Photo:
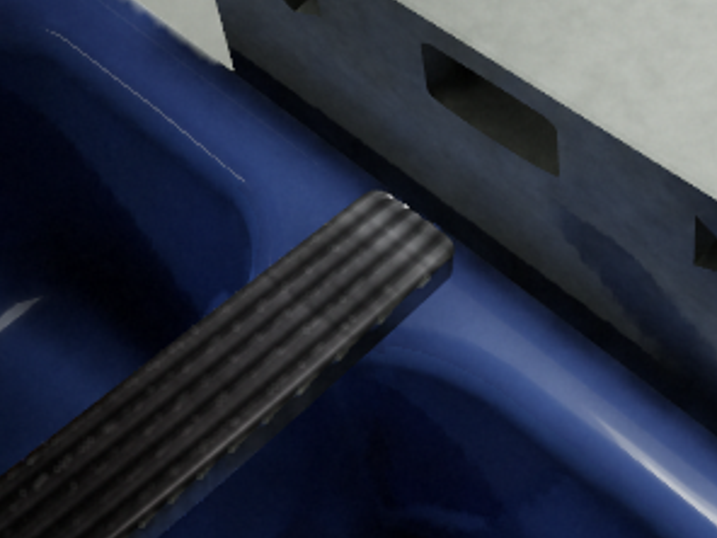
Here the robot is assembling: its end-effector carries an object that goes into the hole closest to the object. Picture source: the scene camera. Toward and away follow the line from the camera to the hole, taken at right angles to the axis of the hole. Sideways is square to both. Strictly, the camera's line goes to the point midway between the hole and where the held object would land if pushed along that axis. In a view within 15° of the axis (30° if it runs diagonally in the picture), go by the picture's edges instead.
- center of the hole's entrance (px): (489, 110)
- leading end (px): (417, 227)
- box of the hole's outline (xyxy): [420, 44, 559, 175]
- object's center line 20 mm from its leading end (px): (273, 345)
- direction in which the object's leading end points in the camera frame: [0.66, -0.53, 0.53]
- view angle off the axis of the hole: 65°
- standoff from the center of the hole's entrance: 0.0150 m
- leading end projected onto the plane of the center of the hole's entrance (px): (512, 131)
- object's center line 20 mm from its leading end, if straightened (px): (280, 366)
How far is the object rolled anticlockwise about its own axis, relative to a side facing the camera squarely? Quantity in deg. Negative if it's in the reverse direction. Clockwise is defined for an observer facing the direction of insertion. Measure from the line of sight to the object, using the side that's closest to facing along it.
28
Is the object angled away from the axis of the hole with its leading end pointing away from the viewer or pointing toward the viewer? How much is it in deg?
7° away
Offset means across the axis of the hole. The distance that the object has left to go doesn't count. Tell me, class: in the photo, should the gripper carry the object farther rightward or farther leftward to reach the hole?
It should carry it farther leftward.
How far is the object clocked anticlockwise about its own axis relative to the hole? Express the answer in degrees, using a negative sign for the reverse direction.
-1
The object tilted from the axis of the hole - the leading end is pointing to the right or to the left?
right
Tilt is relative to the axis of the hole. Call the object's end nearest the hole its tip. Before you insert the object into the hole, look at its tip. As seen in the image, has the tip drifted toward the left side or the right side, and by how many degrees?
The right side, 5 degrees
